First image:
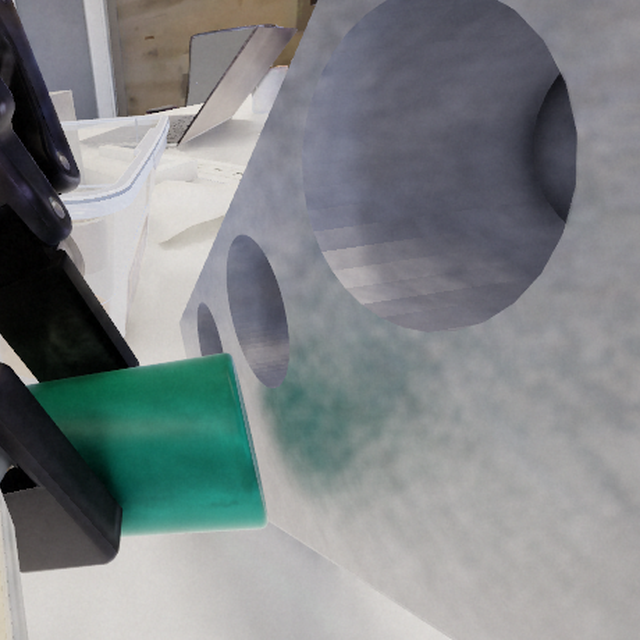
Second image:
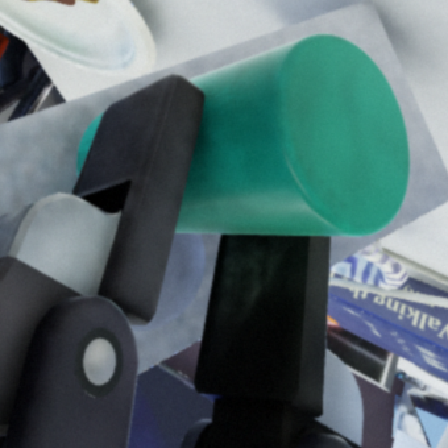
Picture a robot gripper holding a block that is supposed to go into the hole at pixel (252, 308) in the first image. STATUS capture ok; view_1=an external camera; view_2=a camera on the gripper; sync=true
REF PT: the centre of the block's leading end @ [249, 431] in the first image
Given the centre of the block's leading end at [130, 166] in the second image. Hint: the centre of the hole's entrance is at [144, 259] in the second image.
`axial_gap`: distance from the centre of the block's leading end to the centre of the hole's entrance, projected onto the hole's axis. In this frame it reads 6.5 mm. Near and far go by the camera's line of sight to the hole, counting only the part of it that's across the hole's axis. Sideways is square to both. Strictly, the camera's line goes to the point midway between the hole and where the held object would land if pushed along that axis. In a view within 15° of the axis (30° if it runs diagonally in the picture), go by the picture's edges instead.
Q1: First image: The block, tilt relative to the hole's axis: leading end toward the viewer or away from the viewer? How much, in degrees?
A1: toward, 17°
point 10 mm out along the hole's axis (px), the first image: [205, 316]
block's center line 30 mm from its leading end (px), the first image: [101, 448]
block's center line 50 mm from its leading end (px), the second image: [295, 139]
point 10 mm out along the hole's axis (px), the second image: [157, 265]
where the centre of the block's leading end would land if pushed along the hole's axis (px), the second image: [123, 167]
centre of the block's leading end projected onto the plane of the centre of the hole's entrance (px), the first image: [281, 425]
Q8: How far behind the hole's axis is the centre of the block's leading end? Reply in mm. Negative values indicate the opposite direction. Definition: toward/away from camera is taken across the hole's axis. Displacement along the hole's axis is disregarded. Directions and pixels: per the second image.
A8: -9.9
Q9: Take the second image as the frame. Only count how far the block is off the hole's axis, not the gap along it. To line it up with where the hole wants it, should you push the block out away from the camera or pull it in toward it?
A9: Push out
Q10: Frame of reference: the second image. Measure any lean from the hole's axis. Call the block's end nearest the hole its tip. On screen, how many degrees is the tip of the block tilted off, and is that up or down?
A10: 7°, down
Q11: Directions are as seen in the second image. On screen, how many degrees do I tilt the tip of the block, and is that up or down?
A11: 7°, up
